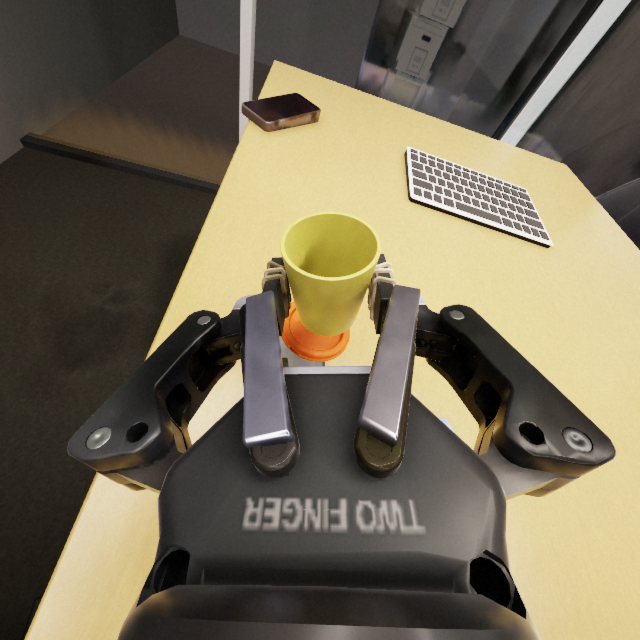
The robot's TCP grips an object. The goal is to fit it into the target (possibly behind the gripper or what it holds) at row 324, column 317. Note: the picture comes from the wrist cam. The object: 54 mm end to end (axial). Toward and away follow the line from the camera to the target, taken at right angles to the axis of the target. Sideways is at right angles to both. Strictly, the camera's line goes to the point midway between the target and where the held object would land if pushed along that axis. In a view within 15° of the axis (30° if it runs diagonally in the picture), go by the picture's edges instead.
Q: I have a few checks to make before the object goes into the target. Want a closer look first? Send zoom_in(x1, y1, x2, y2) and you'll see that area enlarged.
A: zoom_in(230, 220, 400, 390)
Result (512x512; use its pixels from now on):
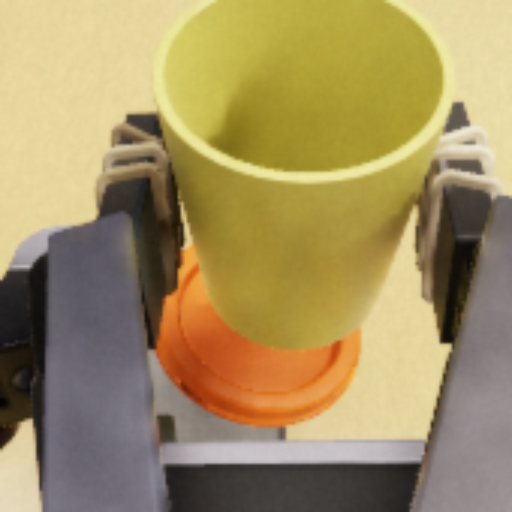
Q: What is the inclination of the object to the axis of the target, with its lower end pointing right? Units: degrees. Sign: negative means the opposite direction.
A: +14
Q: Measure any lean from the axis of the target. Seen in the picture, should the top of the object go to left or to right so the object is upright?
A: right
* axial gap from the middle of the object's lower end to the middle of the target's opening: 26.0 mm
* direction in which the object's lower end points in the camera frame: [-0.01, 0.55, 0.84]
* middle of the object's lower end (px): (292,274)
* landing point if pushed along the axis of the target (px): (261,336)
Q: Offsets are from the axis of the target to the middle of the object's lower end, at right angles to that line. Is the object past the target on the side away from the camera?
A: No
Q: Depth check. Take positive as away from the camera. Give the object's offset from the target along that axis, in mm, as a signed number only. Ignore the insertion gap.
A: -5.7
